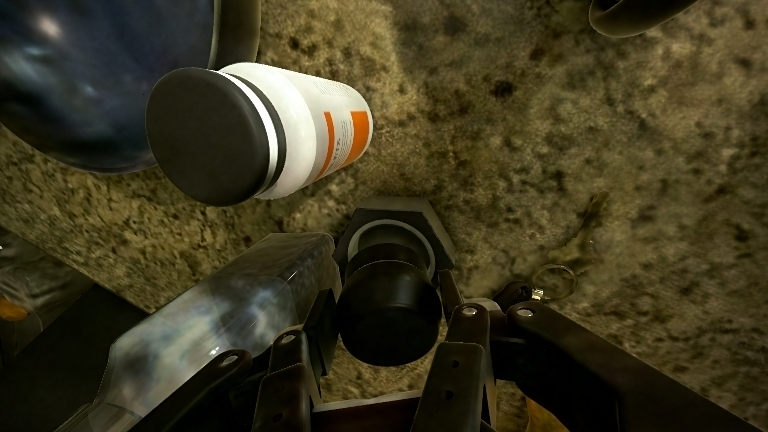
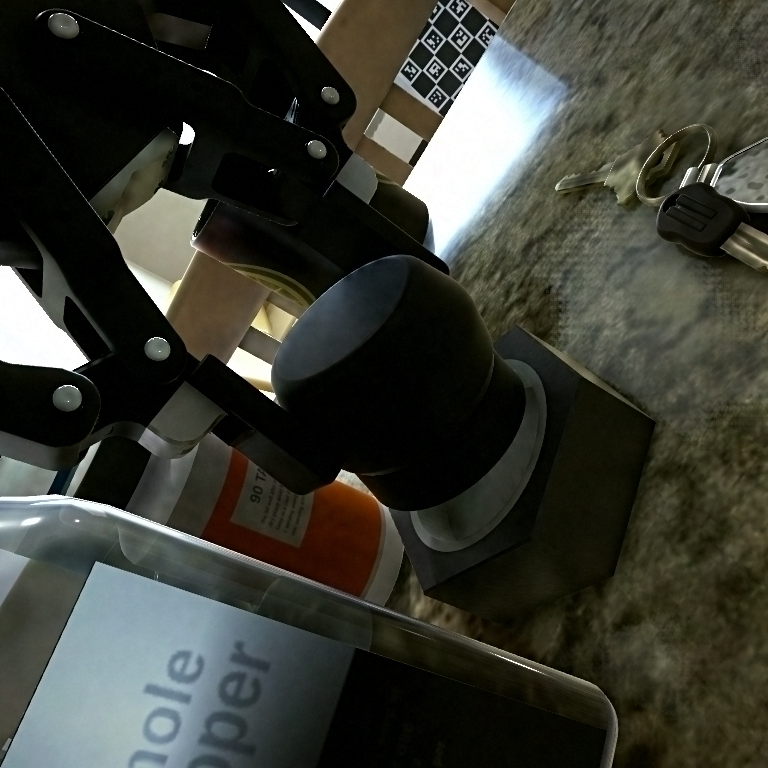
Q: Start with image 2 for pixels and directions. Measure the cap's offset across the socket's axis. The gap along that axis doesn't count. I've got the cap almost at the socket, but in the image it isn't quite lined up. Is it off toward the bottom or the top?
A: top

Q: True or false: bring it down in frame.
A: True

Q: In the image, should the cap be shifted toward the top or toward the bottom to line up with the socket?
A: Toward the bottom

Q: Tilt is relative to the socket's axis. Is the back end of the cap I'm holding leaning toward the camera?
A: Yes.

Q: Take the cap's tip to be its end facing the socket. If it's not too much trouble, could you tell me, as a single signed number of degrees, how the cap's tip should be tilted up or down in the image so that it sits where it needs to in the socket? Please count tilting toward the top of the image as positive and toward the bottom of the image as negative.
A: +17°

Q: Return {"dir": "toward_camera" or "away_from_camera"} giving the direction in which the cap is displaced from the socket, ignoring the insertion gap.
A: {"dir": "toward_camera"}

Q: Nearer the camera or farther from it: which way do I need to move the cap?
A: Farther from it.
